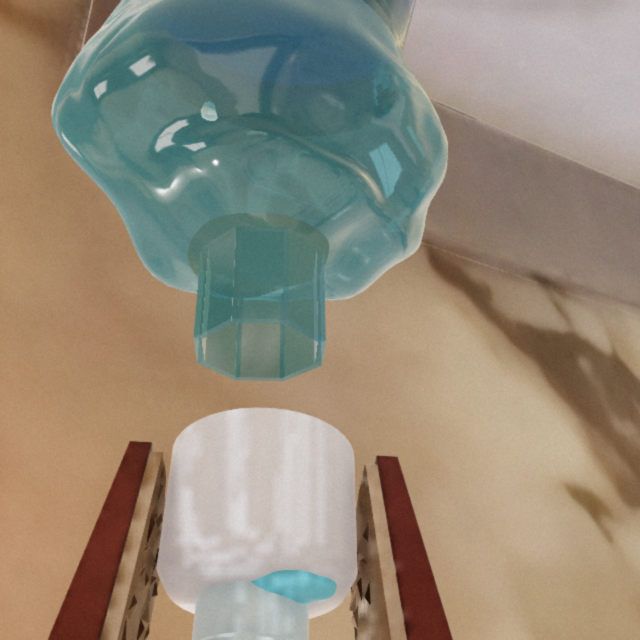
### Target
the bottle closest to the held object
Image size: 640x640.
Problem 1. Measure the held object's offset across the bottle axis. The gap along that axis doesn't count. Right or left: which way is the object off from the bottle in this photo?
It's off to the right.

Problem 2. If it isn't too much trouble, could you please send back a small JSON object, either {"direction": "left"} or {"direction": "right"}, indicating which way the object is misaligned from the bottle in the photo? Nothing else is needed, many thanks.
{"direction": "right"}

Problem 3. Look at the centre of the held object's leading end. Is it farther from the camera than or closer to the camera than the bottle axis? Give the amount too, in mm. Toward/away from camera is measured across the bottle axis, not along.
0 mm

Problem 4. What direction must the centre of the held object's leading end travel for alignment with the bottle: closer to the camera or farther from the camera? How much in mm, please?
0 mm

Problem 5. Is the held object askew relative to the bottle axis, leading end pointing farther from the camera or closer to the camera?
farther

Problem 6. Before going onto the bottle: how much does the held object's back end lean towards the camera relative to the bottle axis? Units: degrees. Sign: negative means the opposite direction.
+10

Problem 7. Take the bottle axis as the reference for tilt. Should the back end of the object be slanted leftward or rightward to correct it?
It should be slanted rightward.

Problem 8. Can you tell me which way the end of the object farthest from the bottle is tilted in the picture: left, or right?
Left
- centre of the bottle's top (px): (259, 352)
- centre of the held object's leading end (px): (263, 459)
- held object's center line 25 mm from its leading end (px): (255, 606)
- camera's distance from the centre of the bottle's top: 13.6 cm
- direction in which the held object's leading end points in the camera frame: [0.00, -0.75, 0.66]
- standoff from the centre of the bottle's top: 21 mm
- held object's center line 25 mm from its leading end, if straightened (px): (260, 614)
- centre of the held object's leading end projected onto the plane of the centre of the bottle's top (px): (266, 351)
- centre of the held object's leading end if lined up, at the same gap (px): (256, 459)
